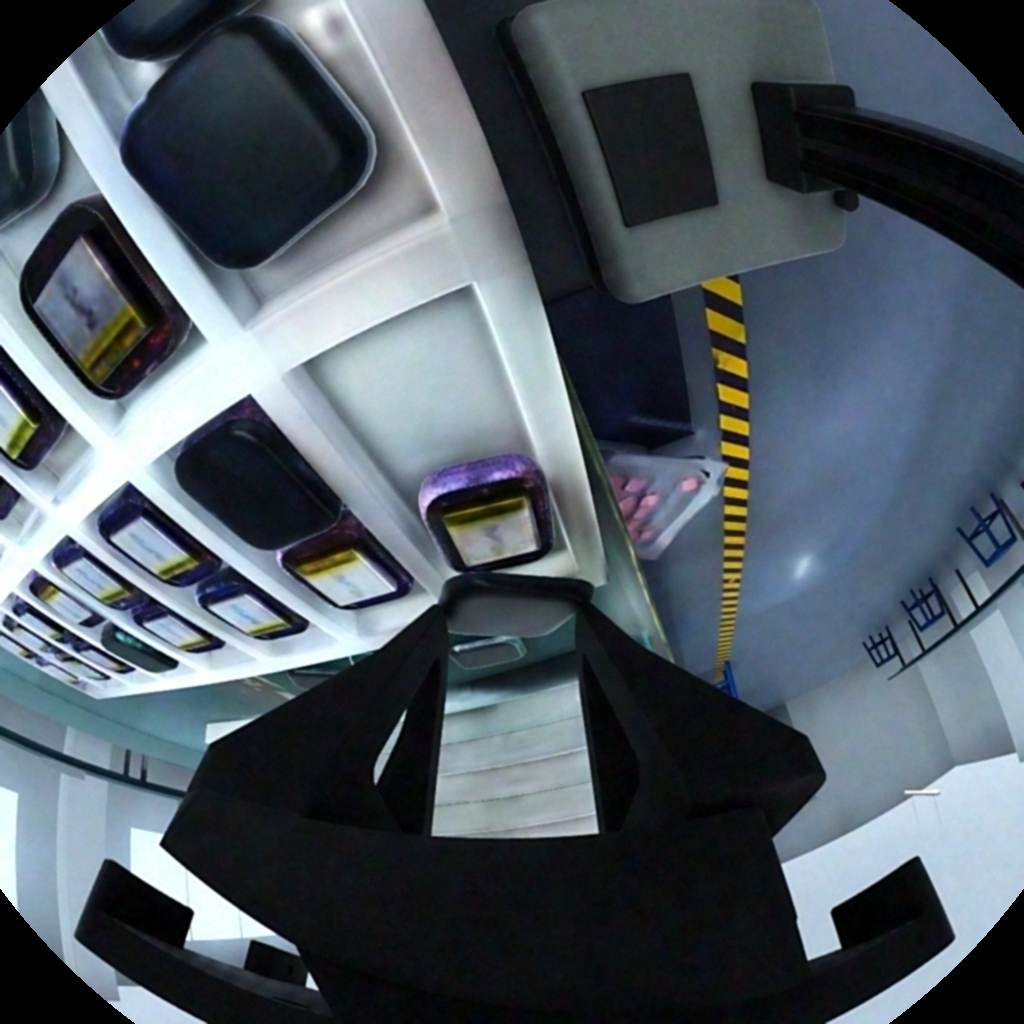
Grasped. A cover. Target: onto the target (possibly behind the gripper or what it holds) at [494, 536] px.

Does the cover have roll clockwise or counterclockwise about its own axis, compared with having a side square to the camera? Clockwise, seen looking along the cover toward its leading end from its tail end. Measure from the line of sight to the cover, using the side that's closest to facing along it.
clockwise
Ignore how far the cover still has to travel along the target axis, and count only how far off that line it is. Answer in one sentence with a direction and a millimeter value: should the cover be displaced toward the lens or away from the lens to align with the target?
It should be displaced 3.3 mm away from the lens.
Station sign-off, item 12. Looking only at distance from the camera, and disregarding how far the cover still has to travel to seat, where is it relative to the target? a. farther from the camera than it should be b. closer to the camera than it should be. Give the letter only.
b
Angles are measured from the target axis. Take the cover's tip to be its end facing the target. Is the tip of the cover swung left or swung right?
It's swung right.
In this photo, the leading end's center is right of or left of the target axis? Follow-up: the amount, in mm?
right, 0.5 mm
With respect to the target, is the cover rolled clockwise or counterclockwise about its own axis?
clockwise
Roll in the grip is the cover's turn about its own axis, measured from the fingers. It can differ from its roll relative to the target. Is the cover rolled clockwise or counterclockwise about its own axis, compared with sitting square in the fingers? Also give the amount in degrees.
clockwise, 16 deg
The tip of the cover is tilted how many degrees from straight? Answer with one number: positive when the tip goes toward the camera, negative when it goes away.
+10°
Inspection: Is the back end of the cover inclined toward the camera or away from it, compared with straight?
The back end is inclined 10° away from the camera.
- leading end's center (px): [508, 605]
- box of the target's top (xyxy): [439, 495, 542, 569]
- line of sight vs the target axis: 53 deg
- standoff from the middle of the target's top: 26.8 mm
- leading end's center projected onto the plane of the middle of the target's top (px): [495, 529]
